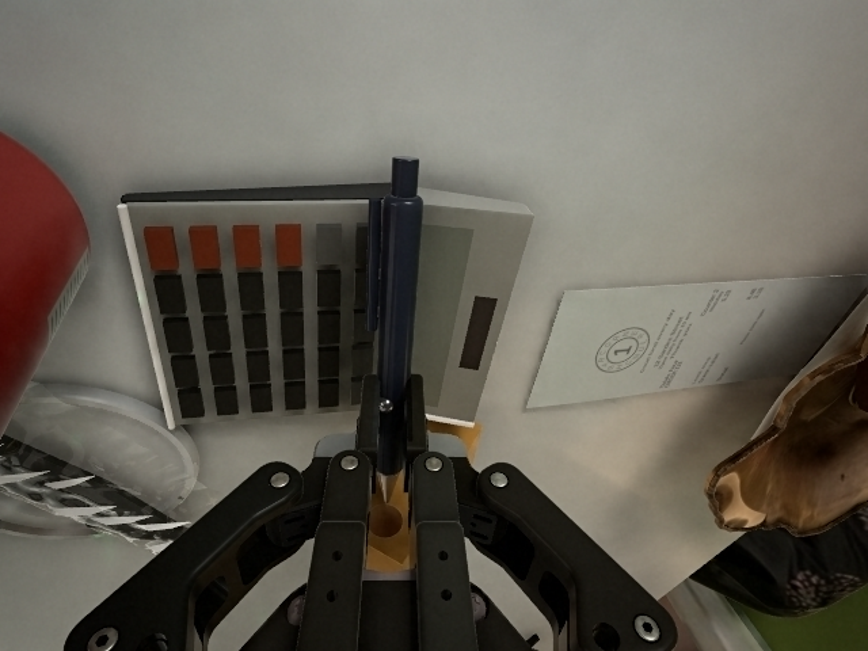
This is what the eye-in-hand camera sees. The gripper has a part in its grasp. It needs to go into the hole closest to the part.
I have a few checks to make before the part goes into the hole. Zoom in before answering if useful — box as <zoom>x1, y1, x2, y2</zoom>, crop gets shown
<zoom>280, 400, 460, 580</zoom>
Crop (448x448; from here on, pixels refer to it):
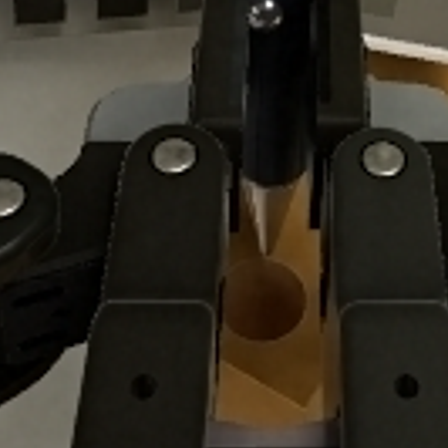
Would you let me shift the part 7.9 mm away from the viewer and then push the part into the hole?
Not yet. That move goes the wrong way. Swing the part's back end 11° toward the viewer, pivoting on its leading end. Shift the part 7.9 mm toward the viewer. Then push it straight in.
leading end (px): (266, 252)
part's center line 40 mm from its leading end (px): (277, 62)
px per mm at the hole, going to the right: 6.1
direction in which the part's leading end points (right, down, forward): [-0.08, 0.89, 0.44]
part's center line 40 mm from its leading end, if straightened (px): (281, 100)
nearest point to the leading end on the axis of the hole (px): (262, 296)
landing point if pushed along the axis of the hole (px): (266, 255)
